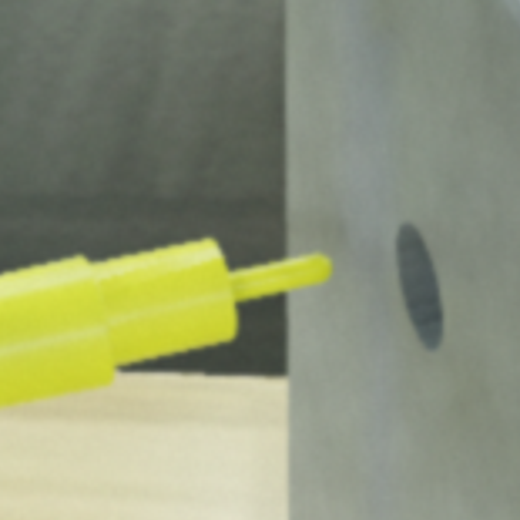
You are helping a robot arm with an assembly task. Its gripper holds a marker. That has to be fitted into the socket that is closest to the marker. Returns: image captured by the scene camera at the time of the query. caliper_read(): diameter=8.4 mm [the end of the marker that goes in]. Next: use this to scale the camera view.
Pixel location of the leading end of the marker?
(331, 265)
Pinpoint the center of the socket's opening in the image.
(419, 286)
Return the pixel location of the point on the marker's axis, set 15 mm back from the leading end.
(158, 303)
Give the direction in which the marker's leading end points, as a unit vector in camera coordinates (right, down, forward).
[0.96, -0.22, 0.19]
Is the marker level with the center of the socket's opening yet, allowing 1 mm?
no
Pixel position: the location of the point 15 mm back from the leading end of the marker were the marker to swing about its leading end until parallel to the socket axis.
(157, 305)
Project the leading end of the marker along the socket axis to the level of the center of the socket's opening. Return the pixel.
(384, 253)
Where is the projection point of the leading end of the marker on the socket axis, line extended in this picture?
(364, 299)
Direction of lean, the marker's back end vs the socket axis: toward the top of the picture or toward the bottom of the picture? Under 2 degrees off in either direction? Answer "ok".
ok
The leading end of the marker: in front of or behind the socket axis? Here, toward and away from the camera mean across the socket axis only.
behind
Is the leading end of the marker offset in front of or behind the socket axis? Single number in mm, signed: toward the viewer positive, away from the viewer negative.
-8.1
